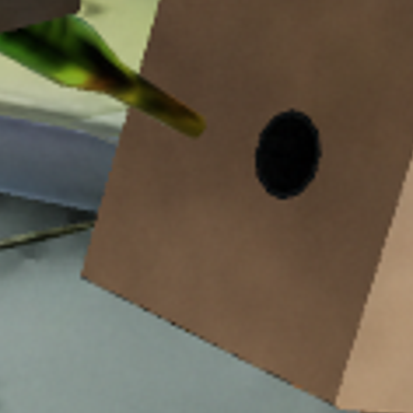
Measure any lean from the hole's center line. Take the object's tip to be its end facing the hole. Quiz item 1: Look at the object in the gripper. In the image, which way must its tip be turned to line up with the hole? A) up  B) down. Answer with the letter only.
A
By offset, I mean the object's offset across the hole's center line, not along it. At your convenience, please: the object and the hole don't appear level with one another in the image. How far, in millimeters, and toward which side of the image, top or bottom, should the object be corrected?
Toward the bottom, 1.4 mm
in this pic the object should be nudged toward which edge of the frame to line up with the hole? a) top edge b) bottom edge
b
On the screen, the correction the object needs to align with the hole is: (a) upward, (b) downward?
(b) downward
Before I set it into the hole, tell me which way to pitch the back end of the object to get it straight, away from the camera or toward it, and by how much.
Away from the camera by 7°
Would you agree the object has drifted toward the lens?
No
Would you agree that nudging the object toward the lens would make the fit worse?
No
